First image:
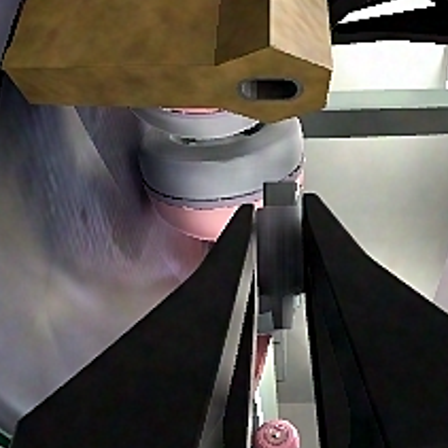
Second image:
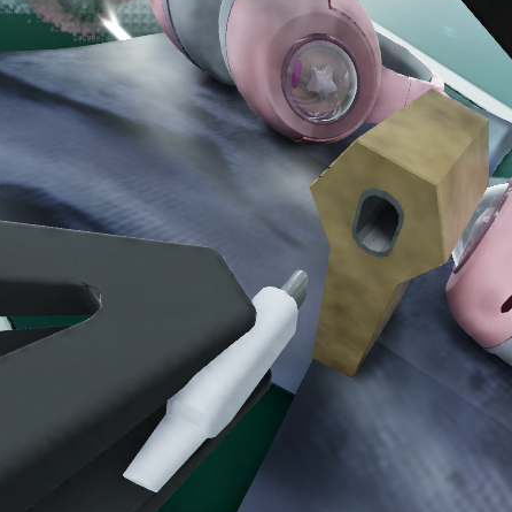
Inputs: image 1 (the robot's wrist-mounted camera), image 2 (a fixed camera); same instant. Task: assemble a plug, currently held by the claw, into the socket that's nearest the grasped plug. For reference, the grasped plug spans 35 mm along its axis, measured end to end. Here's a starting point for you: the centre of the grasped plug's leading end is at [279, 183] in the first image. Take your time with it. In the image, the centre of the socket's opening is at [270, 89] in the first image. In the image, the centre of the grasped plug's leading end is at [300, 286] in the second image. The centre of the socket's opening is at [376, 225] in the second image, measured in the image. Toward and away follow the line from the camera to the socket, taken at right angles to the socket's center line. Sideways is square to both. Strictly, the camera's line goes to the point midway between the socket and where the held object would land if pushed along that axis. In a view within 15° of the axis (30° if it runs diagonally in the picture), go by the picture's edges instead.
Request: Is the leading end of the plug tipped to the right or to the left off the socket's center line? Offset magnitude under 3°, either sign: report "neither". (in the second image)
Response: Left
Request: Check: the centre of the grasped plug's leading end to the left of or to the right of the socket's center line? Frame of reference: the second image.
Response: Left
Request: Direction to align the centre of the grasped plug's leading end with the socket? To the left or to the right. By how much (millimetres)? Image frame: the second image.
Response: Right, 2.7 mm
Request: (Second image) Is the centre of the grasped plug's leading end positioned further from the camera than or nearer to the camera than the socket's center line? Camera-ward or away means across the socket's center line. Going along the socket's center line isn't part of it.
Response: Nearer
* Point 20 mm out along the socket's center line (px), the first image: [269, 155]
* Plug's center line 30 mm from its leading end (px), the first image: [282, 309]
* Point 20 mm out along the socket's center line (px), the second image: [332, 274]
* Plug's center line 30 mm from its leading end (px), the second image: [171, 445]
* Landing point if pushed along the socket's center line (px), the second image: [372, 212]
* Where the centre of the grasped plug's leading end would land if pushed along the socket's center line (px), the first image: [279, 85]
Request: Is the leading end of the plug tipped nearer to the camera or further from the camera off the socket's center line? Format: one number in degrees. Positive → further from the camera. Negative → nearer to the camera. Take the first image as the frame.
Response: -5
